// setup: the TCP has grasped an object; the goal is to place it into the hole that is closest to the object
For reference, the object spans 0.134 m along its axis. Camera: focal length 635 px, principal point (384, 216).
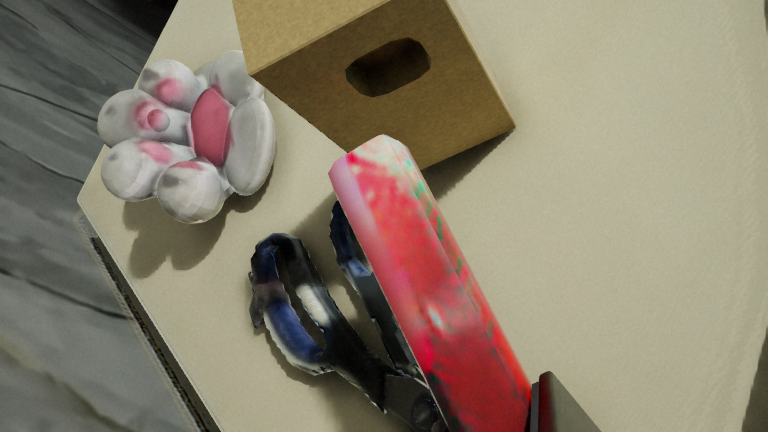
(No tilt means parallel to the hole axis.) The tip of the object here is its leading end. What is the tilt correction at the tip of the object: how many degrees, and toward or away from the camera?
9° away from the camera

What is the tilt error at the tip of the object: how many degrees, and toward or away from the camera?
9° toward the camera

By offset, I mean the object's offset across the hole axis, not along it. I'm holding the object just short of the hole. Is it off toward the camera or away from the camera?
It's off away from the camera.

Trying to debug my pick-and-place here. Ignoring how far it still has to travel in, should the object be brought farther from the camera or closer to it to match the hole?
Closer

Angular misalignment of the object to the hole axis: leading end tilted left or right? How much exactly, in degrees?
left, 10°
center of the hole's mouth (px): (388, 69)
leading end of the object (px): (362, 150)
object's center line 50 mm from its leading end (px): (446, 318)
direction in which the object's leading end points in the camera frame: [-0.43, -0.87, 0.25]
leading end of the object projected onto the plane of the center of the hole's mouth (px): (344, 87)
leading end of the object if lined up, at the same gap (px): (409, 131)
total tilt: 13°
